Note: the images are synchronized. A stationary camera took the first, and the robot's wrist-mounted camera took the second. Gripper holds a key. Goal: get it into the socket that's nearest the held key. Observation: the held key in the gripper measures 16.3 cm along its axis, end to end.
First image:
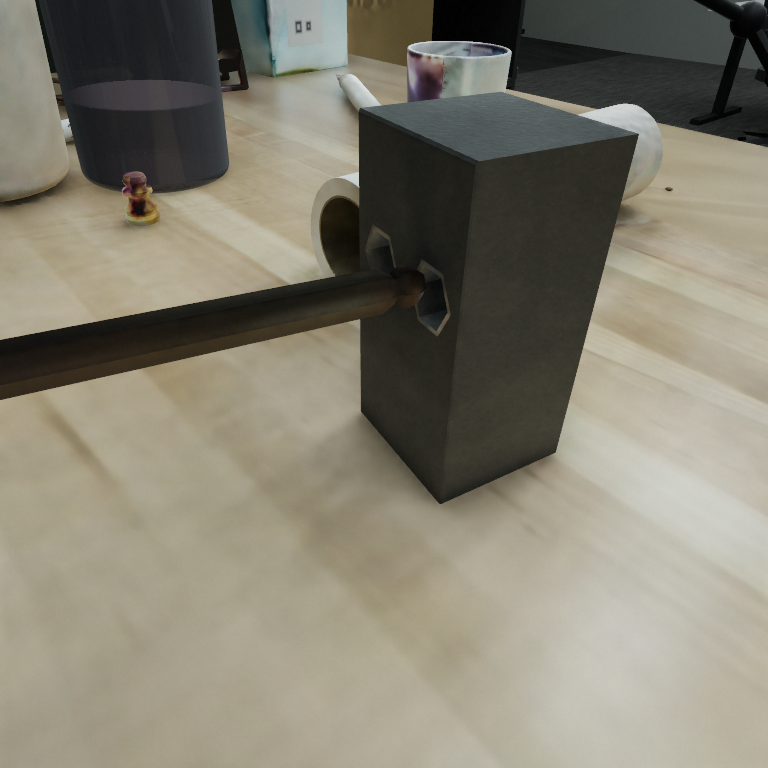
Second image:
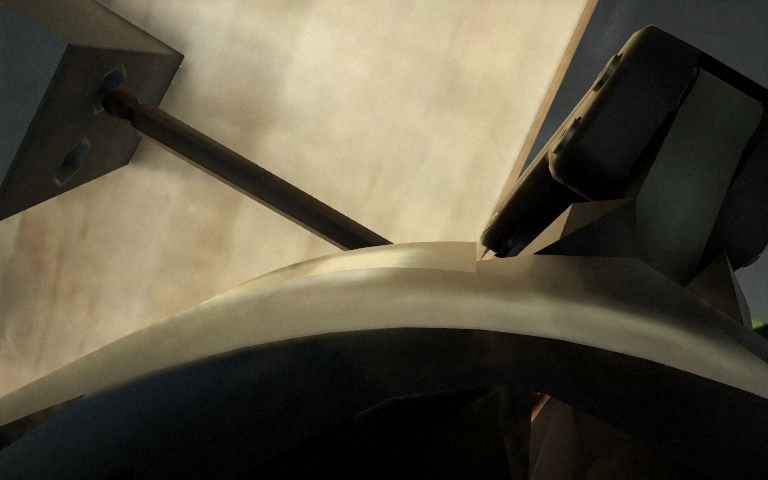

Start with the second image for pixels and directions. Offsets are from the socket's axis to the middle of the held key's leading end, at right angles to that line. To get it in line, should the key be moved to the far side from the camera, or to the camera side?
To the far side from the camera, 3.3 mm.

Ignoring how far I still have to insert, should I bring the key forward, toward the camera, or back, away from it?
I should bring it back.

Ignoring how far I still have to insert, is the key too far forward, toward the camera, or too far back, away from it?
It's too far forward.

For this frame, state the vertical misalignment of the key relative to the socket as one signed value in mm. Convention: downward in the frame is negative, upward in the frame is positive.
-2.4 mm

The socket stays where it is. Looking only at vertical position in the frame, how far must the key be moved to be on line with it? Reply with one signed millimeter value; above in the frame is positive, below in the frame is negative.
+2.4 mm

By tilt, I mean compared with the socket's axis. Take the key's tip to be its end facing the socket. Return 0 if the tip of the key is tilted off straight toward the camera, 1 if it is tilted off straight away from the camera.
1

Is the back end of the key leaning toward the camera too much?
Yes
